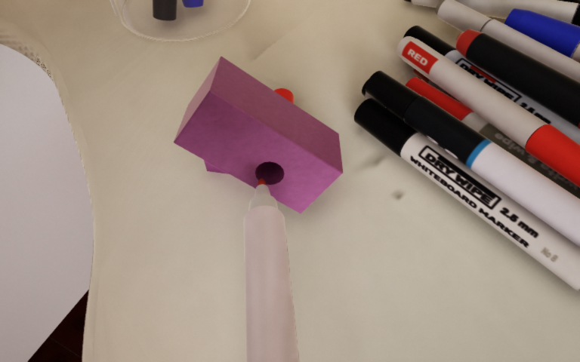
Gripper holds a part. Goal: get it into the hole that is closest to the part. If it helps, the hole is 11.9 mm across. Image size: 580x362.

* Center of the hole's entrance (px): [269, 173]
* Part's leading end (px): [261, 179]
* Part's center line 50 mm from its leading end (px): [267, 277]
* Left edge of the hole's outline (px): [255, 171]
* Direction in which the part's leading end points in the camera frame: [-0.09, -0.64, 0.76]
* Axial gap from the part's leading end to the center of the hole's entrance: 4 mm
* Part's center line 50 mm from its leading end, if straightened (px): [250, 275]
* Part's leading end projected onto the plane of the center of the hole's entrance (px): [262, 173]
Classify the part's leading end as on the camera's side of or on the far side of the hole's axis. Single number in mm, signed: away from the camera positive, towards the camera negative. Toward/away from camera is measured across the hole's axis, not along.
1
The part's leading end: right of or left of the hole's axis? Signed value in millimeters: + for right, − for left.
-3
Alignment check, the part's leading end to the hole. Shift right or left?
Right
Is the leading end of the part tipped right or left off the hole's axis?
Left
